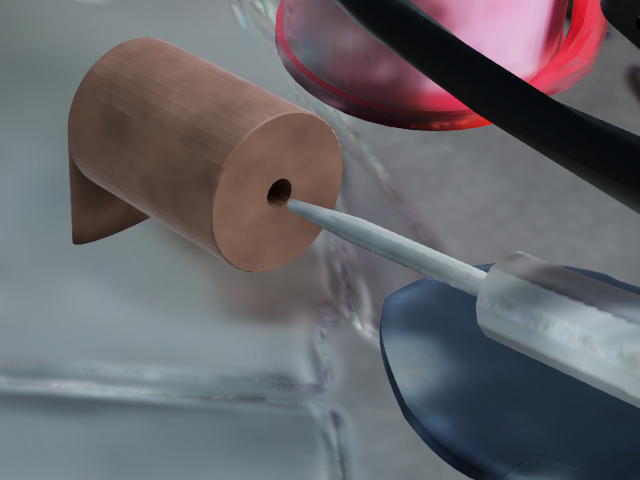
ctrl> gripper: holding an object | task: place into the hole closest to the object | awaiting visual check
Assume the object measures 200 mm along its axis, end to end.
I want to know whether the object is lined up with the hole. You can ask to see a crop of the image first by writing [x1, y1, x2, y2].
[220, 130, 380, 290]
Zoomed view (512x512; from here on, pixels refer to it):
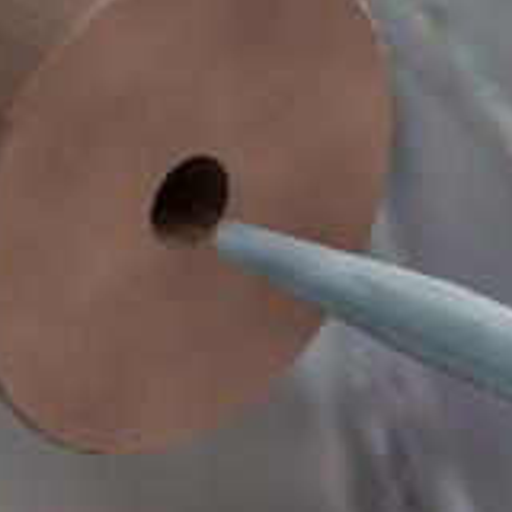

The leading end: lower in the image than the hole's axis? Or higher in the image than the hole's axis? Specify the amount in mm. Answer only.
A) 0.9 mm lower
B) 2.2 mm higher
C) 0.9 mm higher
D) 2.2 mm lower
A

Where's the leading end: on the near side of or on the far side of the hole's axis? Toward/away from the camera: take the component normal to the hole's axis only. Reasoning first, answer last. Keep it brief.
Leading end at [229, 239], hole at [190, 202]
Gap along the axis ≈ 1.9 mm
Pushed straight in, it lands at [213, 230]
Its miss has a component of 33.8 px to the far side
Scale that way ≈ 9.15 px/mm
Offset = 33.8 / 9.15 = 3.7 mm
Final answer: Far side

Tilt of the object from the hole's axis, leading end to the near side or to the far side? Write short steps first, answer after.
Leading end at [229, 239]
20 mm back along its center line: [405, 312]
If it were straight, that would be at [410, 338]
The difference has a component of 16.0 px to the near side
At about 9.03 px/mm, that's 16.0 / 9.03 = 1.8 mm
Its back end leans asin(1.8 / 20) = 5° that way, so its leading end points to the far side
Final answer: Far side
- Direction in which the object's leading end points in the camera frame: [-0.64, -0.28, 0.72]
